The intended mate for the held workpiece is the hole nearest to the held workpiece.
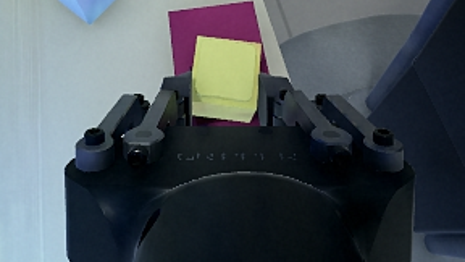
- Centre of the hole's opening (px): (221, 91)
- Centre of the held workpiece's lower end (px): (223, 89)
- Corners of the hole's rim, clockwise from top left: (189, 67), (245, 59), (256, 116), (196, 125)
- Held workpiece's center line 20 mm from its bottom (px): (224, 80)
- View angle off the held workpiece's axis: 12.6°
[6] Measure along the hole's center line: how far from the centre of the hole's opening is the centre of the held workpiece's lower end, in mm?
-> Unclear at this size: about 0 to 19 mm. A closer look would help.
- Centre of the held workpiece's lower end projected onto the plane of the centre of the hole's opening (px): (223, 90)
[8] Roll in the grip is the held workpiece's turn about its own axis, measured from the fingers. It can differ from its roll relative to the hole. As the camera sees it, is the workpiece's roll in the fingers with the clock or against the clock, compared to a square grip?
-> with the clock
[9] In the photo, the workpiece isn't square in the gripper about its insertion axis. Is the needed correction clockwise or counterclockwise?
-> Counterclockwise
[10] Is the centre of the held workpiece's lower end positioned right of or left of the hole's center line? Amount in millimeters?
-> 0.7 mm right
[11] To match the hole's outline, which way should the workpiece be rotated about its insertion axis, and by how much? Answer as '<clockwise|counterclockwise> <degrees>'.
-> counterclockwise 15.1
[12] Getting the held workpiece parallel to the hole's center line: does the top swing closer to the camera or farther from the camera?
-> Farther
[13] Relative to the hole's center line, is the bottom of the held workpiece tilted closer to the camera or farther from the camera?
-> Farther
